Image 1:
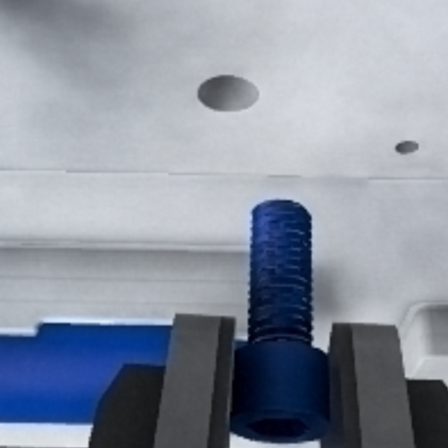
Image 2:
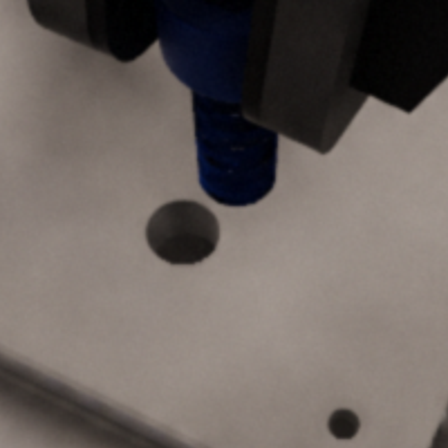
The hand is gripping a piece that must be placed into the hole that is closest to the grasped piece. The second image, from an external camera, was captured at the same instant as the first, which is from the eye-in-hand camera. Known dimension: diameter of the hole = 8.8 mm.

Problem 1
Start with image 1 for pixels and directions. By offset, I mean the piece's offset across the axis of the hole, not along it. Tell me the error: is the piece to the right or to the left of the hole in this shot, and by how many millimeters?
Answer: To the right, 7.5 millimeters
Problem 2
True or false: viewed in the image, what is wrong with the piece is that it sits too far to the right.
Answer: True
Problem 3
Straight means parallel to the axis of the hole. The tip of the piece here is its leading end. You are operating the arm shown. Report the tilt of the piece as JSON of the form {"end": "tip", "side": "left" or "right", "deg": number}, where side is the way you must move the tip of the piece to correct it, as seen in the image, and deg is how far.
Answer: {"end": "tip", "side": "left", "deg": 1.6}
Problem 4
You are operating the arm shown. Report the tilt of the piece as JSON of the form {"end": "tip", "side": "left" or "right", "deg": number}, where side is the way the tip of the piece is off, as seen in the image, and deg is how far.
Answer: {"end": "tip", "side": "right", "deg": 1.6}
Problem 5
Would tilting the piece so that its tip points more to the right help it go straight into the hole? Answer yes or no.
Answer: no
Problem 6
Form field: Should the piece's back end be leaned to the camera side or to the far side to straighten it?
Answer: The back end should be leaned 2.4° to the far side.
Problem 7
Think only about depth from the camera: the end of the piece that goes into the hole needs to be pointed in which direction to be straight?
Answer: Toward the camera
